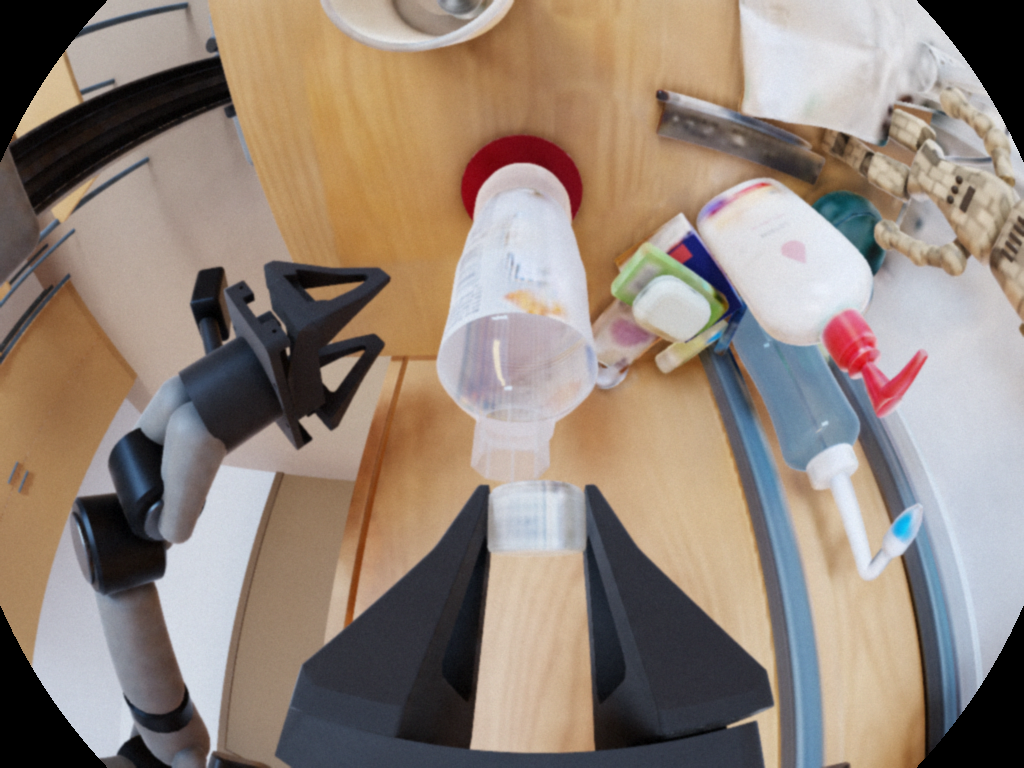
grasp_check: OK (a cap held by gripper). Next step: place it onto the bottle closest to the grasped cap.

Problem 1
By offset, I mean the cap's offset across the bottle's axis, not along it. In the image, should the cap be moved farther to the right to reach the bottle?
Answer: No

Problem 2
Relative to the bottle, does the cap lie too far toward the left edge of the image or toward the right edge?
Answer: It lies too far toward the right edge.

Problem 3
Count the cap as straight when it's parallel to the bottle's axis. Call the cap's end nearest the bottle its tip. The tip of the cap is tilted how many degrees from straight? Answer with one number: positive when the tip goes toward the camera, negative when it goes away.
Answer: +10.8°

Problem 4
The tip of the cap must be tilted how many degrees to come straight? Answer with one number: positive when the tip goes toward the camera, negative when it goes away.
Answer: -10.8°

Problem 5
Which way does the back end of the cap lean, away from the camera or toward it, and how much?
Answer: Away from the camera, 10.8 degrees.

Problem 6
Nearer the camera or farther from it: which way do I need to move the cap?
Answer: Nearer the camera.

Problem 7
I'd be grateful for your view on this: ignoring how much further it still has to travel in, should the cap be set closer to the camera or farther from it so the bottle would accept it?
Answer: closer
